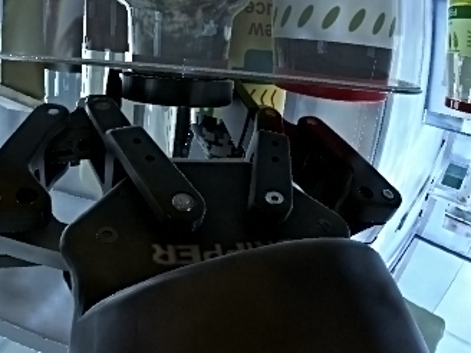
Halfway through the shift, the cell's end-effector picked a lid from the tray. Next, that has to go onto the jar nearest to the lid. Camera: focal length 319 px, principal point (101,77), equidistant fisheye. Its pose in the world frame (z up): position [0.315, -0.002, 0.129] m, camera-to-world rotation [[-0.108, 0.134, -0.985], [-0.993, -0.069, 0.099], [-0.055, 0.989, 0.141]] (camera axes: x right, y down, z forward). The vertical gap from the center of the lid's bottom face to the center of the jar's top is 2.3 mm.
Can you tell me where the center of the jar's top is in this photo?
(176,71)

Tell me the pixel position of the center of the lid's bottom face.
(176,76)

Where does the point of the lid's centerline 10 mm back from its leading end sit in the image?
(174,95)

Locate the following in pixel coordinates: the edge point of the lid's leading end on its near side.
(175,79)

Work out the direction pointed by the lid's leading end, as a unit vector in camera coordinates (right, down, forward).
[0.06, -1.00, -0.06]

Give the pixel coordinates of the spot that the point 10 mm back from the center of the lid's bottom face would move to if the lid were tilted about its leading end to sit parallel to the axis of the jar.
(174,95)

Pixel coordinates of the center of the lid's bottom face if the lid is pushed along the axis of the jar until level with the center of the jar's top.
(176,71)

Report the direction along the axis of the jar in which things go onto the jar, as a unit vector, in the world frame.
[0.00, 0.00, -1.00]

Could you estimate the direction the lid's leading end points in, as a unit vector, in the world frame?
[-0.08, 0.00, -1.00]

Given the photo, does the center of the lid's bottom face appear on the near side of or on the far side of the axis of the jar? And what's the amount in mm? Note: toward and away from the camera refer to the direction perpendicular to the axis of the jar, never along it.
Can't tell exactly from this view: probably between 8.0 mm to the near side and 21.0 mm to the far side. I'd look again from closer, or from another side.

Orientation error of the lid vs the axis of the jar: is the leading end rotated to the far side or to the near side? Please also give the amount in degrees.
5° to the far side

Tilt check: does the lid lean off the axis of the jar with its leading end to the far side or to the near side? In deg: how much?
5° to the far side

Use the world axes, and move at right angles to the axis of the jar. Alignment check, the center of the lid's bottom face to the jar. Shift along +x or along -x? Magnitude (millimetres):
Unclear from this view: probably between 10.0 mm -x and 8.0 mm +x. A closer look or another angle would help.
